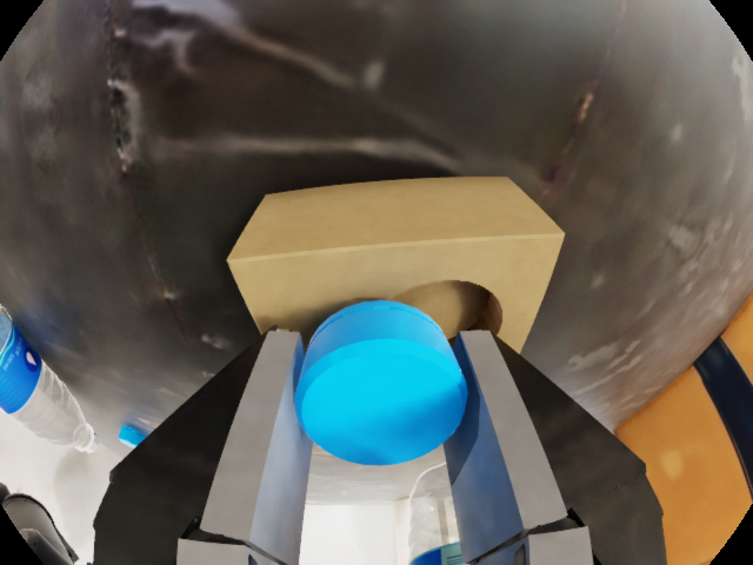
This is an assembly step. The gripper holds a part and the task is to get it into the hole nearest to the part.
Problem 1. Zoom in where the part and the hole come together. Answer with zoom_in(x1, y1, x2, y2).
zoom_in(160, 115, 610, 565)
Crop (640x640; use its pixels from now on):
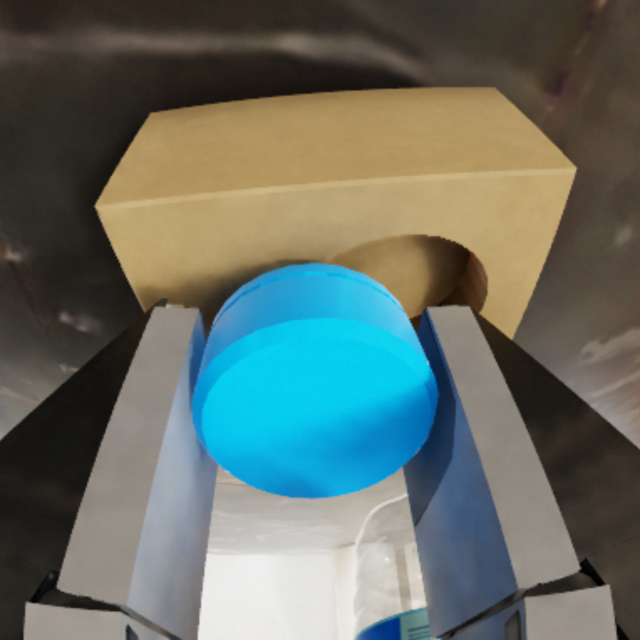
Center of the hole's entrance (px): [393, 311]
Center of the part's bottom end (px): [311, 356]
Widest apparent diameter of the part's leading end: 203 px
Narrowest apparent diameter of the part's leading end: 166 px
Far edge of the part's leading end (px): [328, 427]
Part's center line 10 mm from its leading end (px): [315, 402]
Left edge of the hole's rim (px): [295, 326]
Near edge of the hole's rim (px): [390, 236]
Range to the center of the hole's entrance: 6.8 cm
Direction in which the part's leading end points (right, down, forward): [-0.04, -0.33, 0.94]
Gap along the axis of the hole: 7 mm
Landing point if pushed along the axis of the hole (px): [308, 318]

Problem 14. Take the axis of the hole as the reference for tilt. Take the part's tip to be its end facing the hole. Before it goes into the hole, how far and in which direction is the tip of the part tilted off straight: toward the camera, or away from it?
20.5° away from the camera

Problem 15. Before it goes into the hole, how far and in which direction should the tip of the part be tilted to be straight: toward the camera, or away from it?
20.5° toward the camera
